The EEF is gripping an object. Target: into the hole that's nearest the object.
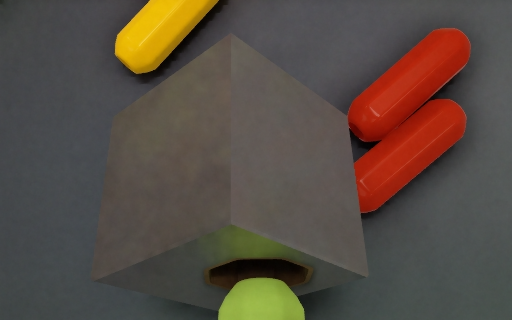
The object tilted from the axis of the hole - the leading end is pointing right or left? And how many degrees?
Right, 1°
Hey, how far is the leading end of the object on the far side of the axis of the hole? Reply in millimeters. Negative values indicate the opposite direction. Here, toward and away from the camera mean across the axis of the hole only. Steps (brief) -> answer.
Leading end at (260, 284), hole at (258, 276)
Gap along the axis ≈ 1.3 mm
Pushed straight in, it lands at (260, 278)
Its miss has a component of 2.7 px away from the camera
Scale that way ≈ 1.45 px/mm
Offset = 2.7 / 1.45 = 1.9 mm
Answer: 1.9
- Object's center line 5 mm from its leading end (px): (260, 307)
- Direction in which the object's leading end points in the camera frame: [-0.01, -0.86, 0.51]
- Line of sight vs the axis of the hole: 72°
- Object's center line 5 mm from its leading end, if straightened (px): (261, 307)
